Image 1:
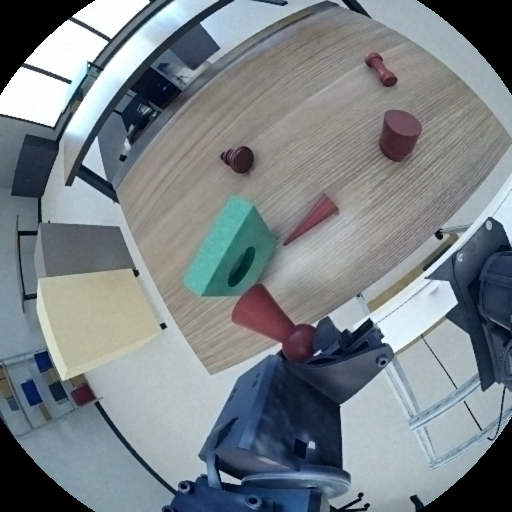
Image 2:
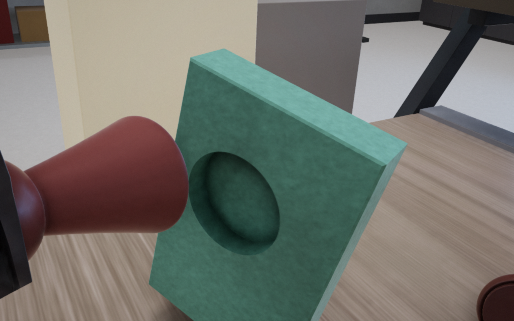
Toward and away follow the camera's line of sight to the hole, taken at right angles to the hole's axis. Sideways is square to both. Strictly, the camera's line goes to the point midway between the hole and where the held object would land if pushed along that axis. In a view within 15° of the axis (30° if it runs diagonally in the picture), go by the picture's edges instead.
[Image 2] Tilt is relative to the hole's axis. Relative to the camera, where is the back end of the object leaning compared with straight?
Toward the camera
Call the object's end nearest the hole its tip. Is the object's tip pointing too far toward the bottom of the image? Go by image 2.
Yes
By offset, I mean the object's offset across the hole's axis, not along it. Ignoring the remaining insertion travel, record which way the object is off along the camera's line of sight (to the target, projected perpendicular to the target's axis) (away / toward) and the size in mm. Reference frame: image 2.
Away, 4.5 mm
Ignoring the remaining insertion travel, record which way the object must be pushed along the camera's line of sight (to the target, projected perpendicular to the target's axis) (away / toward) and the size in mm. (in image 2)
Toward, 4.5 mm
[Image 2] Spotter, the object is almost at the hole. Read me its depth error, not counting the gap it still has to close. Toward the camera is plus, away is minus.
-4.5 mm
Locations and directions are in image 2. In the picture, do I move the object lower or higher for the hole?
Move it lower in the picture.
